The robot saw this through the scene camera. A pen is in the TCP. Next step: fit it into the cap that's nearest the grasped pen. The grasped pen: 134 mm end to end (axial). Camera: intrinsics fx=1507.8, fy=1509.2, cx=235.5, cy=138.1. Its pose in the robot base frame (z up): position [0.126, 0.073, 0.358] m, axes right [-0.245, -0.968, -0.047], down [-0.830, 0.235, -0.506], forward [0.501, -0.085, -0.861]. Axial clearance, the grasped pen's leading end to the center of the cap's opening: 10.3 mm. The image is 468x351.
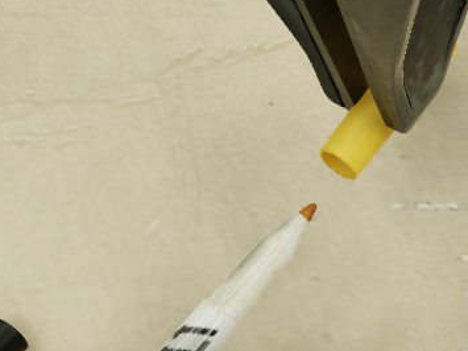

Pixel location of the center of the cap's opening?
(337, 165)
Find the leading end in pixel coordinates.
(315, 204)
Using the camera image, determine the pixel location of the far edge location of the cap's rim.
(333, 170)
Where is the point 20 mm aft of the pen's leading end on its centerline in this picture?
(259, 268)
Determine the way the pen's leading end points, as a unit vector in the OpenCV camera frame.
[0.65, -0.72, 0.25]
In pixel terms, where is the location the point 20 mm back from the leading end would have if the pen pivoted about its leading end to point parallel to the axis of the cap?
(263, 271)
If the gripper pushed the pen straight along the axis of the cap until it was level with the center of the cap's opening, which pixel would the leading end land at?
(341, 170)
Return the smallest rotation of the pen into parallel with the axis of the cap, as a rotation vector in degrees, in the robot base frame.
[0, 1, 4]
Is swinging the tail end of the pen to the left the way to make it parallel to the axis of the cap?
No
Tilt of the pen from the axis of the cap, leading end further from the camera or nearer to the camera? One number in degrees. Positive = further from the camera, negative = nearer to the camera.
-2
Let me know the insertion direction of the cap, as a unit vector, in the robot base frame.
[0.62, -0.78, 0.11]
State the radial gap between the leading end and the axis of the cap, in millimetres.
1.8 mm
